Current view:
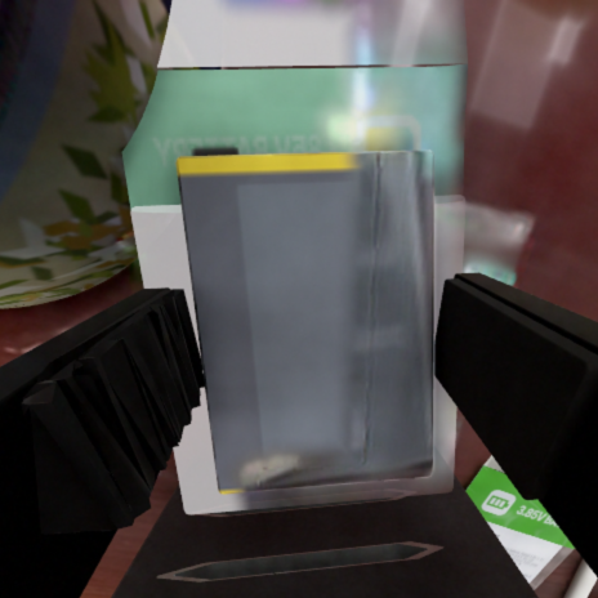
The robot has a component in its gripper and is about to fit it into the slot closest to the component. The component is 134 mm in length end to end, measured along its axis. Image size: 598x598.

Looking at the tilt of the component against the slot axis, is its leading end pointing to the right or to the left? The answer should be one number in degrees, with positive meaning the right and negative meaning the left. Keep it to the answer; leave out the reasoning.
-1
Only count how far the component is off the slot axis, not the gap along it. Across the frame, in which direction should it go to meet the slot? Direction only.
left
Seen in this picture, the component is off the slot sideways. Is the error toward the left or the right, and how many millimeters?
Toward the right, 8.3 mm
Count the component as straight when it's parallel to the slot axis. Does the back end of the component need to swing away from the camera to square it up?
No
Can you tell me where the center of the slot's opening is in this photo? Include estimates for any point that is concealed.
(303, 561)
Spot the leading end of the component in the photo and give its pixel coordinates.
(323, 505)
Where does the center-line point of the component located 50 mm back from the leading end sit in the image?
(310, 341)
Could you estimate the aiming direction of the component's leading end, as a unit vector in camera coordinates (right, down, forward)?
[0.07, 0.98, 0.16]
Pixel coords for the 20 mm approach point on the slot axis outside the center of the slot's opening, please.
(297, 514)
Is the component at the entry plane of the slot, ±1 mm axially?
No
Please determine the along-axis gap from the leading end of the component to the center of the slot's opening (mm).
23.0 mm
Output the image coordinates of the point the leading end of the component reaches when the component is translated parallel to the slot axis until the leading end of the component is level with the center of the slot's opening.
(328, 559)
